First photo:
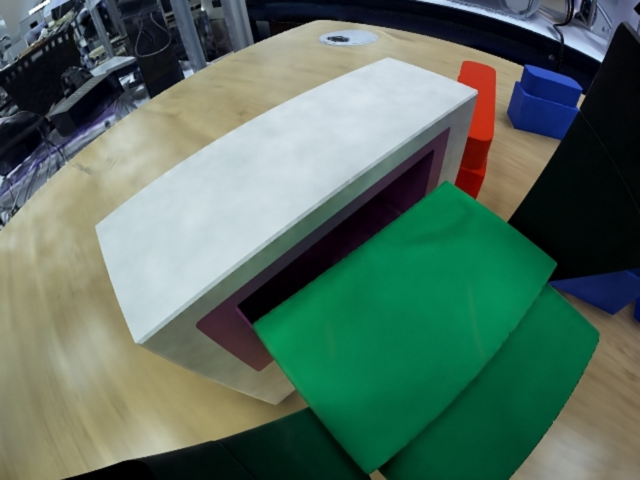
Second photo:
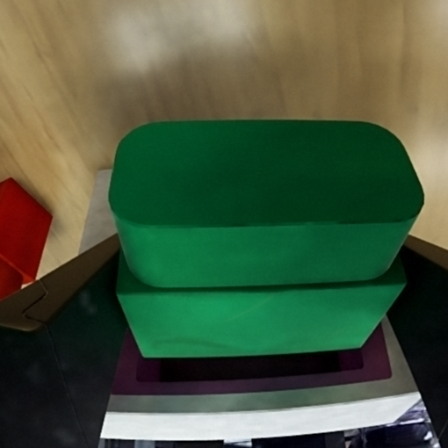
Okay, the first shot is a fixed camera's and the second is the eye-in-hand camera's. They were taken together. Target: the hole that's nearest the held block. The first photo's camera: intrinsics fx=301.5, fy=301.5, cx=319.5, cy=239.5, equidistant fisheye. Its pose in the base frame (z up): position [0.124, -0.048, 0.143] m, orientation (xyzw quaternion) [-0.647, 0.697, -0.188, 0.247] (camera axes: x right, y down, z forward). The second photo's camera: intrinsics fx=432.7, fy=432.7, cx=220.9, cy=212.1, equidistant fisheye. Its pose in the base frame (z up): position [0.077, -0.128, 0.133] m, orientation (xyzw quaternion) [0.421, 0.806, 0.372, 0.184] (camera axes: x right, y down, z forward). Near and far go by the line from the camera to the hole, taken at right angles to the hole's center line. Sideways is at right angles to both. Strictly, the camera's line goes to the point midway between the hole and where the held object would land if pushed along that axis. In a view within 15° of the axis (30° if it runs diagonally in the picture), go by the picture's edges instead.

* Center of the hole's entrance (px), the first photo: (355, 253)
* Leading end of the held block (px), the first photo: (365, 275)
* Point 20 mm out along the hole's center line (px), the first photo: (412, 300)
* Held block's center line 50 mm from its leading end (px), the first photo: (501, 407)
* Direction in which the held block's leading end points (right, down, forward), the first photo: [-0.60, -0.59, 0.54]
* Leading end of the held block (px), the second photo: (250, 306)
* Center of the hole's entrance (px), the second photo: (247, 325)
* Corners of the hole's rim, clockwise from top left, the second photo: (143, 282), (345, 269), (364, 368), (135, 381)
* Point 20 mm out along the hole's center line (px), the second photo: (245, 292)
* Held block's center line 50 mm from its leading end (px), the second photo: (266, 194)
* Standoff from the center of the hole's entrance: 5.3 mm
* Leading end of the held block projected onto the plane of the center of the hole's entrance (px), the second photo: (251, 314)
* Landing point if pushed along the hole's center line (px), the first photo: (352, 263)
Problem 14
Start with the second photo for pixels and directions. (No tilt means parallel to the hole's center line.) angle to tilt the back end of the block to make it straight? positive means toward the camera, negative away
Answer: -2°
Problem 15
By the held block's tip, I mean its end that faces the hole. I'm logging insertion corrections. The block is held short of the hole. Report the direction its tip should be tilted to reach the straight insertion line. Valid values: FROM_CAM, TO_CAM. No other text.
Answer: TO_CAM
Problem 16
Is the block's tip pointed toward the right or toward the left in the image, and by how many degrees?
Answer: Toward the left, 5°
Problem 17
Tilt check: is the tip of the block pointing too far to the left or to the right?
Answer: left
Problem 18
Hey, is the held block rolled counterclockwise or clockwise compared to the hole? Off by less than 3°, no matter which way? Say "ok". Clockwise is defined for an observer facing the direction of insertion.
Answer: ok
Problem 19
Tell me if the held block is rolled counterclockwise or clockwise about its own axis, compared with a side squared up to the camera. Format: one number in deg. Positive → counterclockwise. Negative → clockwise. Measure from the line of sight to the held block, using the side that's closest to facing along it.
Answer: 11
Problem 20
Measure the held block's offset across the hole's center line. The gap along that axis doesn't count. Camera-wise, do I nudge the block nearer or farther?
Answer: nearer
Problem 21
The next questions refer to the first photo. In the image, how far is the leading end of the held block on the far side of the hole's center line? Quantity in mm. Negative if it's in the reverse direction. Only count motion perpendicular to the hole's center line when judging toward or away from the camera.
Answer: 2.7
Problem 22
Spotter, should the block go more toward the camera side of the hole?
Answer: Yes
